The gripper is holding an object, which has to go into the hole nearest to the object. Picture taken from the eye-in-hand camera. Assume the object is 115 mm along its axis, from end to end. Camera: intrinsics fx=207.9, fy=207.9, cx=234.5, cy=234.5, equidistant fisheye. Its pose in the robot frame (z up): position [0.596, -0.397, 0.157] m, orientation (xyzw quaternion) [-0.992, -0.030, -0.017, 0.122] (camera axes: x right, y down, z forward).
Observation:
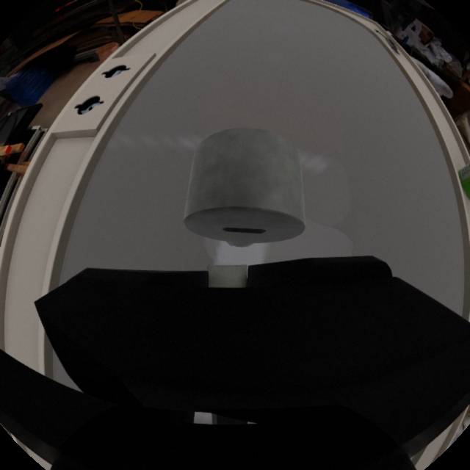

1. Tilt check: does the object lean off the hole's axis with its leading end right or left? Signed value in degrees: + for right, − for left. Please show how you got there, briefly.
Leading end at [227, 264]
50 mm back along its center line: [228, 355]
If it were straight, that would be at [222, 351]
The difference has a component of 6.6 px right
At about 1.87 px/mm, that's 6.6 / 1.87 = 3.5 mm
Its rear end leans asin(3.5 / 50) = 4° that way, so its leading end points left
Final answer: -4
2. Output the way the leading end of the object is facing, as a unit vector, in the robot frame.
[-0.06, 0.97, -0.22]
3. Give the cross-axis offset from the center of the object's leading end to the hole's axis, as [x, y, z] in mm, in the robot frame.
[8.6, 0.0, 0.2]
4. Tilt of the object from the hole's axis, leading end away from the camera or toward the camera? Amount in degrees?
13 deg away
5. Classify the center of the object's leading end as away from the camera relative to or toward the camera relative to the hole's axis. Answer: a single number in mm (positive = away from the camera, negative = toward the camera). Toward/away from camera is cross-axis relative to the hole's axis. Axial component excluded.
-0.1
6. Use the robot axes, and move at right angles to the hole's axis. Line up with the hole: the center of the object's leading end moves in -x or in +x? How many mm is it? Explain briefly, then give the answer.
Move right ≈ 8.6 mm, along [1.00, 0.00, 0.04]
Move away from the camera ≈ 0.1 mm, along [0.04, 0.00, -1.00]
x: 8.6 × 1.0 + 0.1 × 0.04 = 8.6 mm
Final answer: 8.6 mm +x
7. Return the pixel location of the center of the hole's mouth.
[244, 230]
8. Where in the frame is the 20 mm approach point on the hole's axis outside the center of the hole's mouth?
[242, 264]
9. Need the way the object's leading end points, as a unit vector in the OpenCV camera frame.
[-0.02, -0.89, 0.45]
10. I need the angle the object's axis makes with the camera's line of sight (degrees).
72
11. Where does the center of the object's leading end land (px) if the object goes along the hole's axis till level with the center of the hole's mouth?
[229, 229]
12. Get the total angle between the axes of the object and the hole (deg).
13
